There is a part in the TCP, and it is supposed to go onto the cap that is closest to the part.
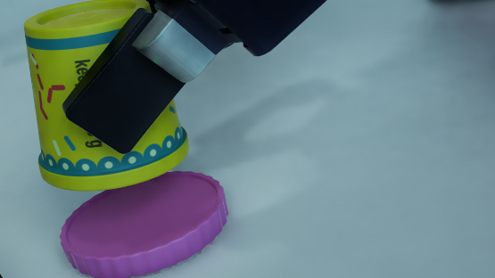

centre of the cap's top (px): (142, 213)
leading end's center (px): (115, 159)
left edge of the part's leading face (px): (39, 175)
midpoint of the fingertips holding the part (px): (76, 111)
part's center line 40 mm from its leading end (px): (91, 35)
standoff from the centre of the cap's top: 16.7 mm
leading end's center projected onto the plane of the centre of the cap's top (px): (130, 205)

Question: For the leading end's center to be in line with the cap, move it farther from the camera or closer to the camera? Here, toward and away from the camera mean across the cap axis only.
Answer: closer

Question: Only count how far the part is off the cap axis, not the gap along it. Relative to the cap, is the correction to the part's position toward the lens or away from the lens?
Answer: Toward the lens

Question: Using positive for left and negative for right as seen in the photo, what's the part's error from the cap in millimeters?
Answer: +2.6 mm

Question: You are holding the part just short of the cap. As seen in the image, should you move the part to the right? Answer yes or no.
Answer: Yes

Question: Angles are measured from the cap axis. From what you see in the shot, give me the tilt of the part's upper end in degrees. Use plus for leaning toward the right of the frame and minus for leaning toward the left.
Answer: 7°
